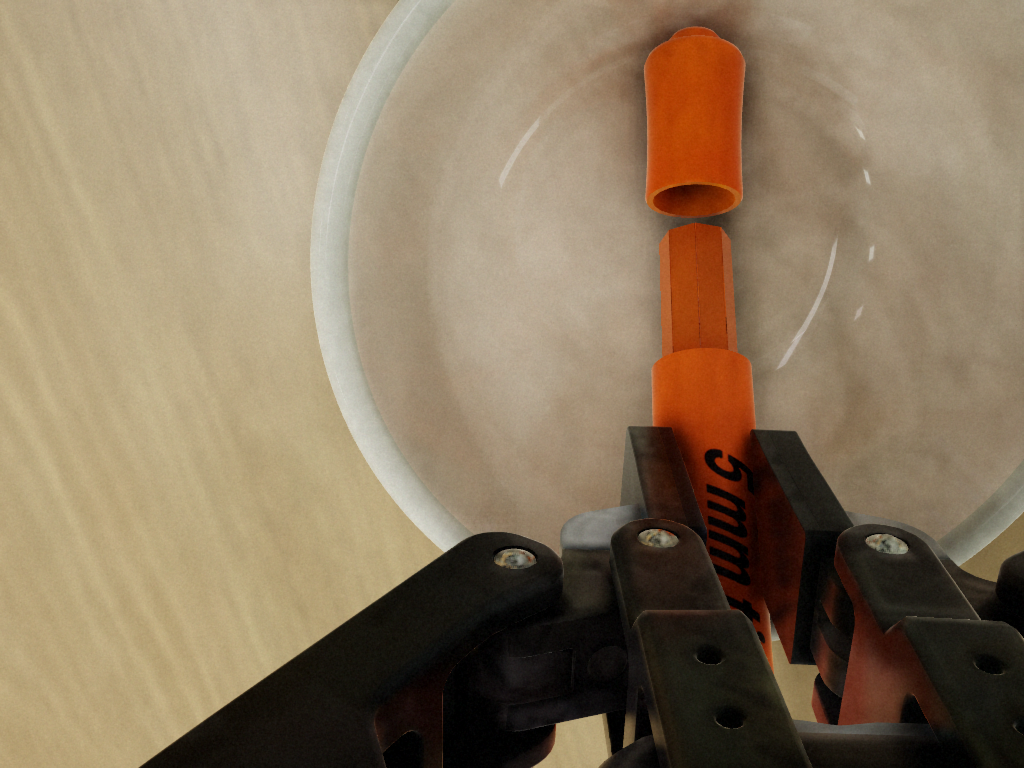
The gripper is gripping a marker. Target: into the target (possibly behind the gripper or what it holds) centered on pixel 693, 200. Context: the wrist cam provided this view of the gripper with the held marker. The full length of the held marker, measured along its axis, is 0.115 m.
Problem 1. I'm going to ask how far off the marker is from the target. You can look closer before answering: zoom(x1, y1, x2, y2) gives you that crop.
zoom(510, 80, 880, 450)
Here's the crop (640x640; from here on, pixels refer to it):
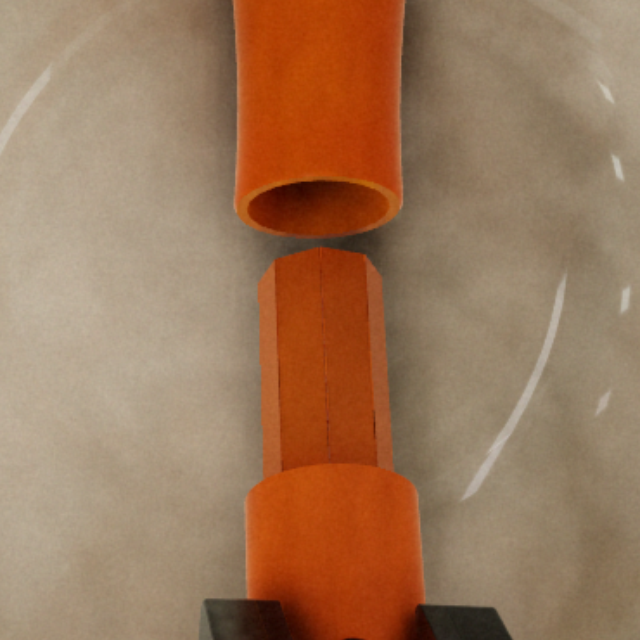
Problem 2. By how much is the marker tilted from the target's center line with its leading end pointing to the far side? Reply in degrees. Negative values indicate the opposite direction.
12
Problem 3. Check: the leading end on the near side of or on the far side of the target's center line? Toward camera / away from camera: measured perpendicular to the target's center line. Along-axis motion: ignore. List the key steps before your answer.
Leading end at [319, 280], target at [317, 208]
Gap along the axis ≈ 4.4 mm
Pushed straight in, it lands at [319, 243]
Its miss has a component of 34.6 px to the far side
Scale that way ≈ 3.46 px/mm
Offset = 34.6 / 3.46 = 10.0 mm
So: Far side
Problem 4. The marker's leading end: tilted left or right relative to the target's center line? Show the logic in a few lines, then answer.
Leading end at [319, 280]
30 mm back along its center line: [331, 526]
If it were straight, that would be at [318, 545]
The difference has a component of 12.5 px right
At about 9.62 px/mm, that's 12.5 / 9.62 = 1.3 mm
Its tail end leans asin(1.3 / 30) = 2° that way, so its leading end points left
So: Left
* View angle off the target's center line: 68 deg
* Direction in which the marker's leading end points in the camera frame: [0.04, -0.91, 0.41]
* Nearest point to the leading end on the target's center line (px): [317, 247]
